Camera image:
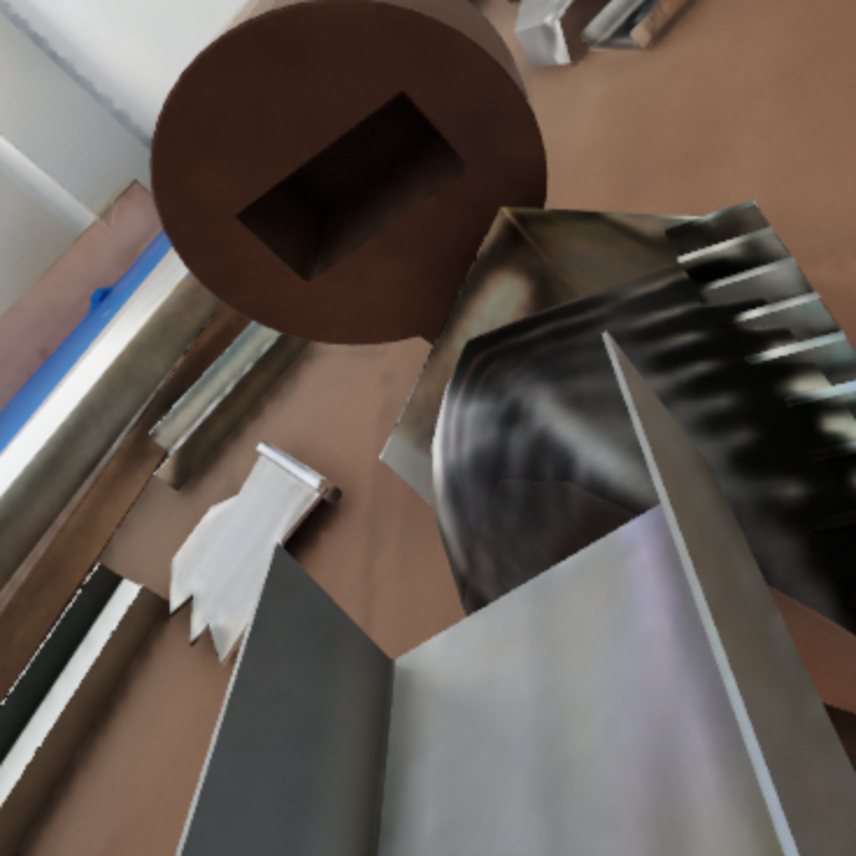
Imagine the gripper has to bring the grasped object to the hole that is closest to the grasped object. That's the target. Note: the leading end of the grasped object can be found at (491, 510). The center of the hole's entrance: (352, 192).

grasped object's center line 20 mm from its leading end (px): (501, 703)
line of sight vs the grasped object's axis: 42.5°
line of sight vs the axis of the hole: 30.2°
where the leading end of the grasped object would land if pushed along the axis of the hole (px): (458, 174)
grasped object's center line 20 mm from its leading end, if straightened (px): (514, 732)
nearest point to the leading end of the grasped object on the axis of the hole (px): (292, 542)
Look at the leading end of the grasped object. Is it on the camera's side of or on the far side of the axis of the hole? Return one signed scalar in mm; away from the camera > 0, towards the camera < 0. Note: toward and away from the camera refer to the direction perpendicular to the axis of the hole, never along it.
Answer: -5.1
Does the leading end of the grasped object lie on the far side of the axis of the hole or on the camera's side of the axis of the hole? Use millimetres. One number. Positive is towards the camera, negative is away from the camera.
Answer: 5.1
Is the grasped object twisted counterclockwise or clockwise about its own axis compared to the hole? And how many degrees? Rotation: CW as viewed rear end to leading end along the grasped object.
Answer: clockwise, 1.2°
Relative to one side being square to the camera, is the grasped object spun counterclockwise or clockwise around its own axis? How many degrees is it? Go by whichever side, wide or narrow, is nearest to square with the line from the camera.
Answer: counterclockwise, 33.5°
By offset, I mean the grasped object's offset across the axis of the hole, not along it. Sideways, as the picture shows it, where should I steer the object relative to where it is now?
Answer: Further left
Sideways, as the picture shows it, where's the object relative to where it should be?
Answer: Too far right
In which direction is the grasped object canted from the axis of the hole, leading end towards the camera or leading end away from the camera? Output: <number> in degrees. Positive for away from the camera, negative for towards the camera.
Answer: 9.8
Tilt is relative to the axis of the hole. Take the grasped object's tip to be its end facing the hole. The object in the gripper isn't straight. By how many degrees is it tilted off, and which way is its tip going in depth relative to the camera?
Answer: 9.8°, tip away from the camera
